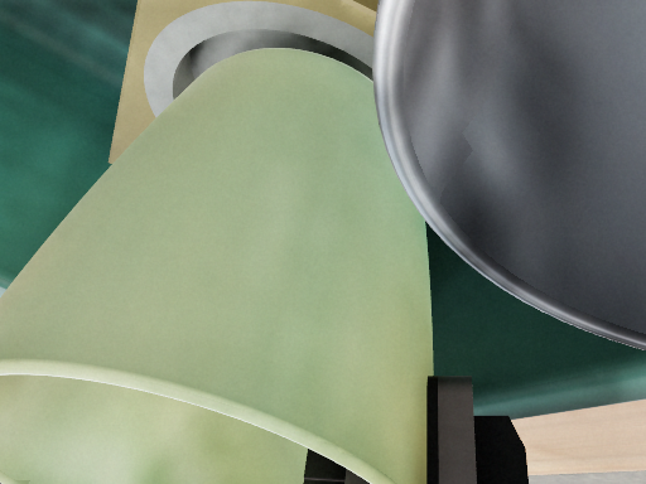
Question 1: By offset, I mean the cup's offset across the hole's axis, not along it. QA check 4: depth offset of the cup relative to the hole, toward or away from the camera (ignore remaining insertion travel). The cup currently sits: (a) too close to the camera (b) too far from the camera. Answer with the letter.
a

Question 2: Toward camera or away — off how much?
2.9 mm toward the camera.

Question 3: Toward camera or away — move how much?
2.9 mm away from the camera.

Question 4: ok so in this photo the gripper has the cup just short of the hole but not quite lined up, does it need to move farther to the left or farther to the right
farther to the left

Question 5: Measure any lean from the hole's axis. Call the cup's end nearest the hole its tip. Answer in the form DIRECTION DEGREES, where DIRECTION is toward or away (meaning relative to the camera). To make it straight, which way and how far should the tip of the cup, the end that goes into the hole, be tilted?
toward 8
